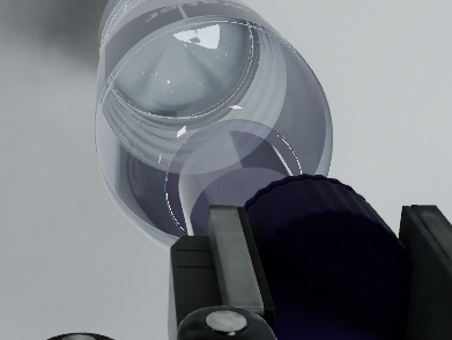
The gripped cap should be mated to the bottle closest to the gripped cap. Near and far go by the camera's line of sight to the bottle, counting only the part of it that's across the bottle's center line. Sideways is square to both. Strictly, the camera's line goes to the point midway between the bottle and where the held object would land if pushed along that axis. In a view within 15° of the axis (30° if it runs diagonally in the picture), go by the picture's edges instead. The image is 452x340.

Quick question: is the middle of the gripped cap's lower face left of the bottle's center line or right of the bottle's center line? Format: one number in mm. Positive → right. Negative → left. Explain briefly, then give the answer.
Leading end at [304, 248], bottle at [235, 188]
Gap along the axis ≈ 30.5 mm
Pushed straight on, it lands at [275, 194]
Its miss has a component of 34.2 px right
Scale that way ≈ 4.51 px/mm
Offset = 34.2 / 4.51 = 7.6 mm
So: +7.6
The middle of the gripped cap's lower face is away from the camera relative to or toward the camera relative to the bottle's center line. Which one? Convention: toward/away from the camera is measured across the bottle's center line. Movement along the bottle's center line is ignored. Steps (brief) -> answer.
Leading end at [304, 248], bottle at [235, 188]
Gap along the axis ≈ 30.5 mm
Pushed straight on, it lands at [275, 194]
Its miss has a component of 23.1 px away from the camera
Scale that way ≈ 4.24 px/mm
Offset = 23.1 / 4.24 = 5.4 mm
So: away
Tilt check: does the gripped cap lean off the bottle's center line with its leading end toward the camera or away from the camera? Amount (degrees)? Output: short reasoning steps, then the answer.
If it were straight, the gripped cap would be seen about 26° from end-on
It's seen about 21° from end-on
Its rear end leans 26 - 21 = 5° toward the camera, so its leading end points away from the camera
So: away, 5°
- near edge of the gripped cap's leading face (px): [272, 179]
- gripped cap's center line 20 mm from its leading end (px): [325, 286]
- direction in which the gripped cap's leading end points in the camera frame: [-0.06, -0.15, 0.99]
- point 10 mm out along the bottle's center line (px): [241, 203]
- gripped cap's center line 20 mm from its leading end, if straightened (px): [328, 294]
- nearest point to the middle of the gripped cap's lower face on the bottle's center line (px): [256, 240]
